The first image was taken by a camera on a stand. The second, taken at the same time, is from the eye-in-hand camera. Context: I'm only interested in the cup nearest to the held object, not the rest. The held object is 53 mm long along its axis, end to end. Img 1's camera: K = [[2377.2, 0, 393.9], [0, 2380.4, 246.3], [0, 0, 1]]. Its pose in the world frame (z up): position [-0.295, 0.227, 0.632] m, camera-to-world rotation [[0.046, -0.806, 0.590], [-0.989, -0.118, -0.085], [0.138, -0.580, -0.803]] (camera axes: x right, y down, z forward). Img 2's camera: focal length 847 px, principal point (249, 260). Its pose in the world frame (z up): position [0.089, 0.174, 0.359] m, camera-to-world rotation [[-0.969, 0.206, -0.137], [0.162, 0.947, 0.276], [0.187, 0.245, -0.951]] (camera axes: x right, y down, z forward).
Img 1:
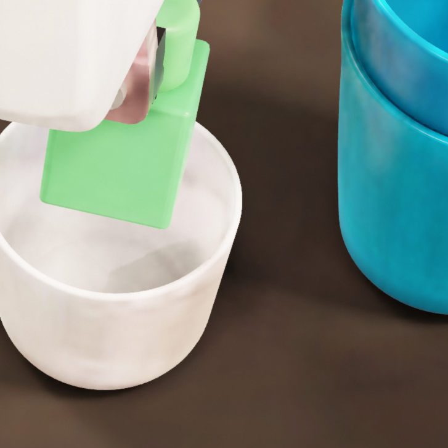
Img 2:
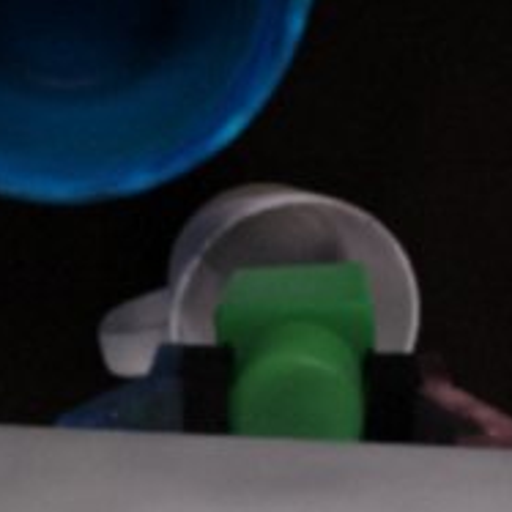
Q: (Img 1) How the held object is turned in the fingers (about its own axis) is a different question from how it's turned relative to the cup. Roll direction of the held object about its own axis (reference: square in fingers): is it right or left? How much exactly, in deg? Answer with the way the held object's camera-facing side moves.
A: right, 5.9 deg
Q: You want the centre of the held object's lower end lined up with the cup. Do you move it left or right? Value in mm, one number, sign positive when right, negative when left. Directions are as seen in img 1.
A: -0.3
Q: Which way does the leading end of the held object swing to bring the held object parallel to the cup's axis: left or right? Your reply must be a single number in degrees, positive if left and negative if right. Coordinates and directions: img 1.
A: -4.8
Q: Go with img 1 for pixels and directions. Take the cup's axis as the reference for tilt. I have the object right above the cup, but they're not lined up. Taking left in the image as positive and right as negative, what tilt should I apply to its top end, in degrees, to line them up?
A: 4.8°
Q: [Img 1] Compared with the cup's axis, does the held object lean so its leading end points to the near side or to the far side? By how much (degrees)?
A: near side, 15.1 deg
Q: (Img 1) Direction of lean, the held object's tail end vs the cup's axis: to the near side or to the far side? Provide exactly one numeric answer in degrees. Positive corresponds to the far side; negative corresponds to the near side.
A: 15.1
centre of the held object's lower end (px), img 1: (114, 179)
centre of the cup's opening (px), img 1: (112, 191)
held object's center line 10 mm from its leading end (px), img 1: (120, 146)
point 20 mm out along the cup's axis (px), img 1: (115, 140)
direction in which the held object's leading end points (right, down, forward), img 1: [-0.21, 0.76, 0.61]
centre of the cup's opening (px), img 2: (296, 323)
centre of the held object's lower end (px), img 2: (302, 328)
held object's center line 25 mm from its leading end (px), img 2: (299, 364)
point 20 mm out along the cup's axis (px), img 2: (318, 351)
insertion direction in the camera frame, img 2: [-0.19, -0.24, 0.95]
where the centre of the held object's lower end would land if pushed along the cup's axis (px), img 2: (297, 321)
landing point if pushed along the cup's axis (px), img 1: (113, 192)
